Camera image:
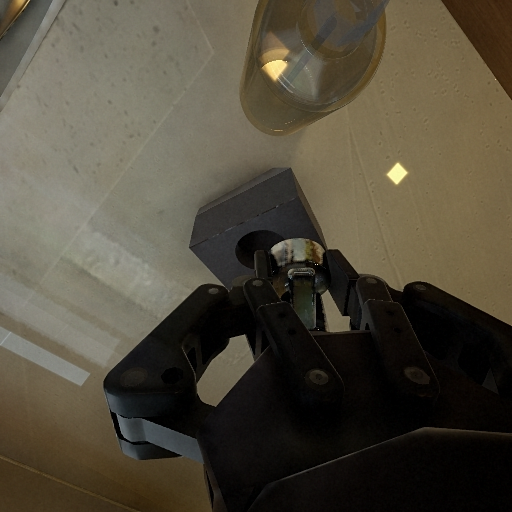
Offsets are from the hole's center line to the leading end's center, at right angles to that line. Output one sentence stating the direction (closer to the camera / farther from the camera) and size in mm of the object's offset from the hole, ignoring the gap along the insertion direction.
The object is 12 mm closer to the camera.
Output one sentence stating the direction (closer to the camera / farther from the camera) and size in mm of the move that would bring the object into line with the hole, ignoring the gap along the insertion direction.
Move it 12 mm farther from the camera.
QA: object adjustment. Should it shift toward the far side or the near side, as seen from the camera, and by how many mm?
Far side, 12 mm
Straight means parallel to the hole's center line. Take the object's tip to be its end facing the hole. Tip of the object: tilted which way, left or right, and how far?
3° to the right
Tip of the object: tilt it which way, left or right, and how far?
3° to the left
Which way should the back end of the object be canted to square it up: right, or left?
It should be canted right.
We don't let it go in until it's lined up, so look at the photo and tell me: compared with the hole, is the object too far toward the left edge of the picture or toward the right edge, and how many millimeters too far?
Toward the right edge, 21 mm
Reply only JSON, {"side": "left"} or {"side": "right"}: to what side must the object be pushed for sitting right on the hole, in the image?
{"side": "left"}
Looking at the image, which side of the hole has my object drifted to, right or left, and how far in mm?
Right, 21 mm
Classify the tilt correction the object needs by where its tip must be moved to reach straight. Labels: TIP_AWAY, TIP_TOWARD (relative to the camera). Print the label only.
TIP_AWAY
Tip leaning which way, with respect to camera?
Toward the camera.
